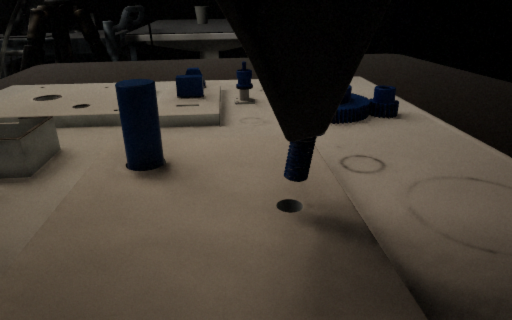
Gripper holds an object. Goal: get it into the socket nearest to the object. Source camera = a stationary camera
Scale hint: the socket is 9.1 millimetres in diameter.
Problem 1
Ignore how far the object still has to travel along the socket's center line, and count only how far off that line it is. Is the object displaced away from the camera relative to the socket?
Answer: No

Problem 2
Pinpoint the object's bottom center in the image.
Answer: (295, 176)

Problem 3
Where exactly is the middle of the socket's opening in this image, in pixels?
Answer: (289, 205)

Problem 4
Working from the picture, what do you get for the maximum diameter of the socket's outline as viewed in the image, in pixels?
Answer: 26 px

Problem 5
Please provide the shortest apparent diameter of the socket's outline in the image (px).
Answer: 13 px

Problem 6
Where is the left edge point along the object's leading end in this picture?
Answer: (283, 174)

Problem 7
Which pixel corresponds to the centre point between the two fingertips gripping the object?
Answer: (313, 127)

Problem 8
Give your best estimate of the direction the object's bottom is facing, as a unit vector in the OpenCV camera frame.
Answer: [-0.13, 0.89, 0.44]

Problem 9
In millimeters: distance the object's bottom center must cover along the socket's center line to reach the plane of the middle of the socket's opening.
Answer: 12.5 mm

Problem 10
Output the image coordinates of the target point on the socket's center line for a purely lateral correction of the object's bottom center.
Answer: (290, 173)

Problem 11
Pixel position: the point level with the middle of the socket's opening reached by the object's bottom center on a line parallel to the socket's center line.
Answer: (294, 208)
